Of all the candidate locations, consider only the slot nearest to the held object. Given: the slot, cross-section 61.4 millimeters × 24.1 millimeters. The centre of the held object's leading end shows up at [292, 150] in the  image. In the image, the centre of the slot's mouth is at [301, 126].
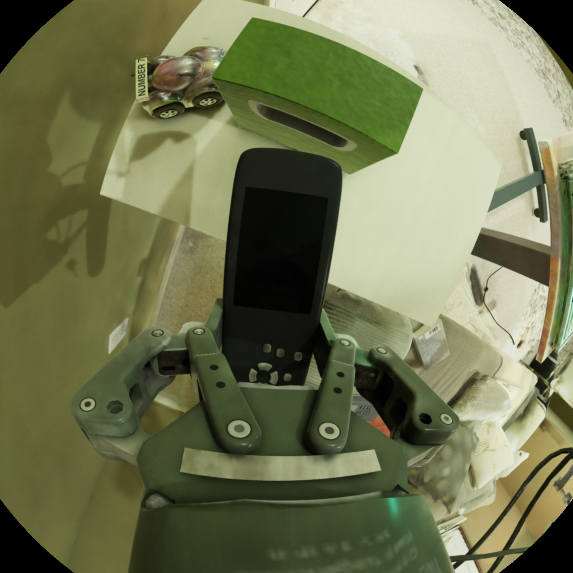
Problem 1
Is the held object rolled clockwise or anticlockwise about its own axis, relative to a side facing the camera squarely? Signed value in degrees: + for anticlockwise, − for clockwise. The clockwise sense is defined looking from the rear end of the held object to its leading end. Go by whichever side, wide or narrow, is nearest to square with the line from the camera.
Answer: -1

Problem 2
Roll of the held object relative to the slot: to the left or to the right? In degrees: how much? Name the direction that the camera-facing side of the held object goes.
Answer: 0°

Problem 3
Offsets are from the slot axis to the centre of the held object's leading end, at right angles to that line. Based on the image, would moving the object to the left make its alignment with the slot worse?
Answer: No

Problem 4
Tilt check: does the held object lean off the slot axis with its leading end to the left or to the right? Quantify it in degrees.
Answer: left, 16°

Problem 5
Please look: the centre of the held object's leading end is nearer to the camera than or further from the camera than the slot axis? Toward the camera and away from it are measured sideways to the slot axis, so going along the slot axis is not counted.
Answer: nearer

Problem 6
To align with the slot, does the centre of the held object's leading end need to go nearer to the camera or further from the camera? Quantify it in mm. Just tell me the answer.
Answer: further, 22.2 mm

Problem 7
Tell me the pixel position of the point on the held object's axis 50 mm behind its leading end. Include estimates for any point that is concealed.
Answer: [280, 240]

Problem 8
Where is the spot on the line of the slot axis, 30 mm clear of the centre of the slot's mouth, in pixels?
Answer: [282, 166]

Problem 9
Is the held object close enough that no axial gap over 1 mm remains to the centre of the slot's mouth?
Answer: no

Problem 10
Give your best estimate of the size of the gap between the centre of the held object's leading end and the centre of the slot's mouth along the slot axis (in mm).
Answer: 23.3 mm

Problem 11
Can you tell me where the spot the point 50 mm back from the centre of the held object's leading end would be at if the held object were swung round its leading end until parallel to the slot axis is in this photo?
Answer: [255, 233]

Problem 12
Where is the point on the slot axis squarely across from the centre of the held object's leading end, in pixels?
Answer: [286, 156]

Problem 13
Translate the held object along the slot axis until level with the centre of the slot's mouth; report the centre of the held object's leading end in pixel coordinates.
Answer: [309, 115]
